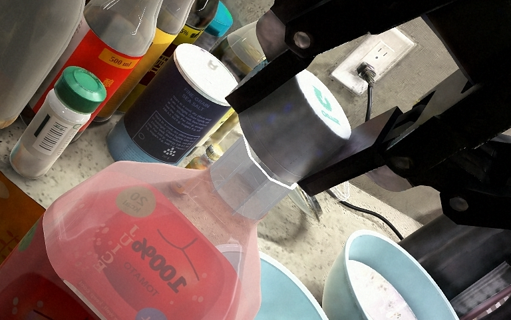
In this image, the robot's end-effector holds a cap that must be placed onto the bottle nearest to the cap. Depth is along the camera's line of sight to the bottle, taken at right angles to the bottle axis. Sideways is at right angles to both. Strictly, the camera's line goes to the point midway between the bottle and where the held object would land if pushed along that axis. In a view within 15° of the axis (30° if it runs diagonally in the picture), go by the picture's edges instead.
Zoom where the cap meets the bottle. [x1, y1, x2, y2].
[180, 70, 330, 220]
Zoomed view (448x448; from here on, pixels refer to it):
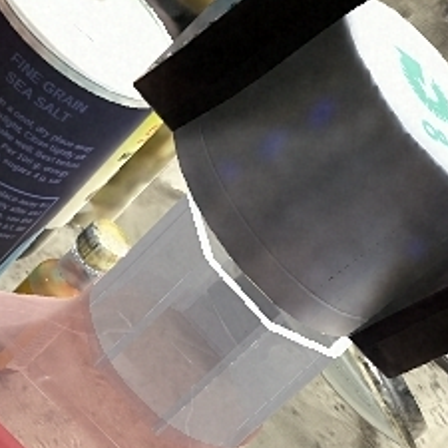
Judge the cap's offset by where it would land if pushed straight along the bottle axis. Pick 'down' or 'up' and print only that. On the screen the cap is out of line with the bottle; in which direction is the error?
up
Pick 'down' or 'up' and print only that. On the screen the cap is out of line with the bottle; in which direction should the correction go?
down
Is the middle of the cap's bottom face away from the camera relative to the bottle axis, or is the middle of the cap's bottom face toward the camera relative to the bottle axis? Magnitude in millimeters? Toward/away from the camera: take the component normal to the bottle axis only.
Toward, 2 mm
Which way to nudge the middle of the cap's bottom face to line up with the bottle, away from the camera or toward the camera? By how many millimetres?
Away, 2 mm
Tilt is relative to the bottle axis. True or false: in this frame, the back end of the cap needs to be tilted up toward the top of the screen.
True
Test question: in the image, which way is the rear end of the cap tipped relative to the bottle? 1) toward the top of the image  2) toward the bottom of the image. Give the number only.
2
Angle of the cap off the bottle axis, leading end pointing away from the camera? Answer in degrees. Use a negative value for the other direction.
-1.7
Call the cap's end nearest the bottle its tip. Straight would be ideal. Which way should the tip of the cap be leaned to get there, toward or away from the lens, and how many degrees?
Away from the lens, 1.7°
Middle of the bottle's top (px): (277, 264)
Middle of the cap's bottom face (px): (271, 216)
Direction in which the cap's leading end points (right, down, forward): [-0.73, 0.54, 0.42]
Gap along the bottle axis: 5 mm
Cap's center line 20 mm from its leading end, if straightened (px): (392, 100)
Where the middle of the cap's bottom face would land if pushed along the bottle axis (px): (245, 242)
